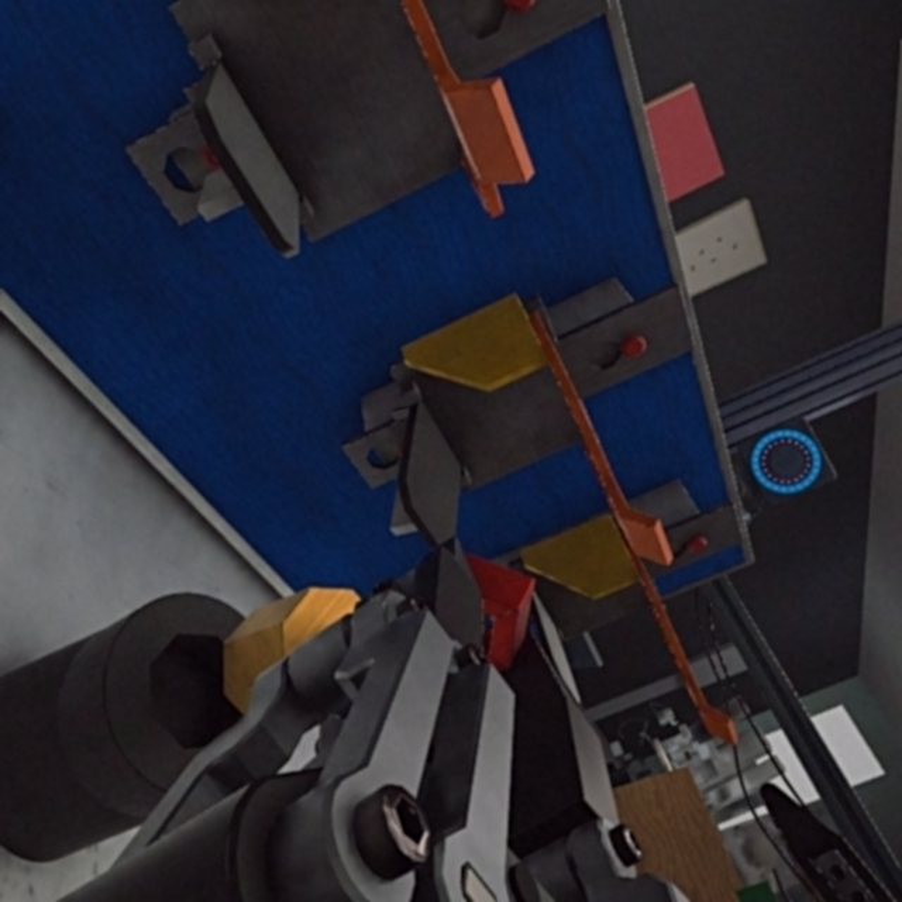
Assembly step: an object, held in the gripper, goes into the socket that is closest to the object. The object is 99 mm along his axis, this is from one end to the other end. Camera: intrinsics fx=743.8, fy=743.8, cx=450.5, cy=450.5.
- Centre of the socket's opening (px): (201, 689)
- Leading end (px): (275, 667)
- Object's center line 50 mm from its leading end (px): (380, 636)
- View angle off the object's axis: 32 degrees
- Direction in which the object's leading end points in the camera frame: [-0.68, 0.34, 0.65]
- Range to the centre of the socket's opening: 25.1 cm
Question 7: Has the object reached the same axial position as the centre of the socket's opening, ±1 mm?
No
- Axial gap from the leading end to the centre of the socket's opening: 27.0 mm
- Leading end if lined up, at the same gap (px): (257, 662)
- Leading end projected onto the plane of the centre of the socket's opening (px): (219, 692)
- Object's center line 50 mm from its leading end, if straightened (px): (398, 610)
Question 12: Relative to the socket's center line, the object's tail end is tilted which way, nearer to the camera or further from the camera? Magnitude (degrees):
Nearer, 11 degrees
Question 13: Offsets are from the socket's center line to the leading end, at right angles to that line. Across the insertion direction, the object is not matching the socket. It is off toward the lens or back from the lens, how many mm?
Back from the lens, 5.6 mm.
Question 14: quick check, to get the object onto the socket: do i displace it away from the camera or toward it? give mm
toward the camera, 5.6 mm
